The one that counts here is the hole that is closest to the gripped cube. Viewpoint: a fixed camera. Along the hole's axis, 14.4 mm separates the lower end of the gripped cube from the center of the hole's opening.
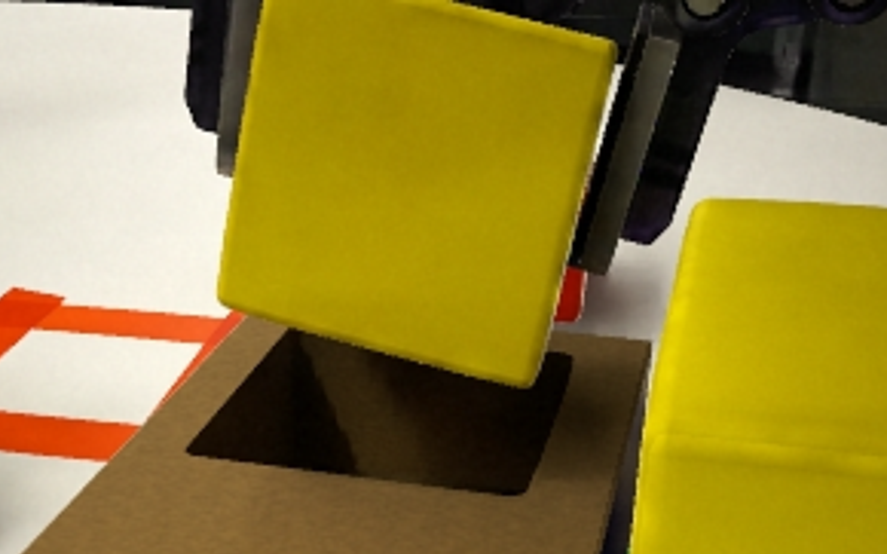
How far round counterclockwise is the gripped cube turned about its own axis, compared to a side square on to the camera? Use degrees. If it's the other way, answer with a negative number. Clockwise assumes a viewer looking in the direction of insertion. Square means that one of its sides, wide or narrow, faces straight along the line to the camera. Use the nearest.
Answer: -7
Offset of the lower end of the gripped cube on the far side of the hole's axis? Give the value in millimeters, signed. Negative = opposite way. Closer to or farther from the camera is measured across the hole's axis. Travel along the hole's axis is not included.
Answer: +0.7
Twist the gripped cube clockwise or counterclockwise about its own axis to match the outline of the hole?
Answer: clockwise
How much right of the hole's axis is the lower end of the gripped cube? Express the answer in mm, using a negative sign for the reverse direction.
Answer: +0.4
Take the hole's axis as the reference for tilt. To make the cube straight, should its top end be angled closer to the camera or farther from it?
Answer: It should be angled closer to the camera.
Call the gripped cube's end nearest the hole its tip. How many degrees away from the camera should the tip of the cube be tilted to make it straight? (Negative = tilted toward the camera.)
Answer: 9°
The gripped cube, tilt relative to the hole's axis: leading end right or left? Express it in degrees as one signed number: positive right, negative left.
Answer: -13
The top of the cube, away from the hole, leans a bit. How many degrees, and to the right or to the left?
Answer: 13° to the right
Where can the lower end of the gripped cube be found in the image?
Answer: x=397, y=320
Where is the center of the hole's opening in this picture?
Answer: x=394, y=400
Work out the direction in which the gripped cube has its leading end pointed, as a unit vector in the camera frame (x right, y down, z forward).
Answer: [-0.23, 0.91, 0.34]
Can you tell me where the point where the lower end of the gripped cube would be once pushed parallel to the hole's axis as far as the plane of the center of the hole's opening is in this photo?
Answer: x=396, y=398
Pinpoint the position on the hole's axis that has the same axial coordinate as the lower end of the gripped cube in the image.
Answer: x=394, y=321
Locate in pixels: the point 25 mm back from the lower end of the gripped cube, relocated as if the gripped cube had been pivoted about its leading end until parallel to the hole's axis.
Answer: x=397, y=170
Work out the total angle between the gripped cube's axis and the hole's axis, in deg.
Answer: 16
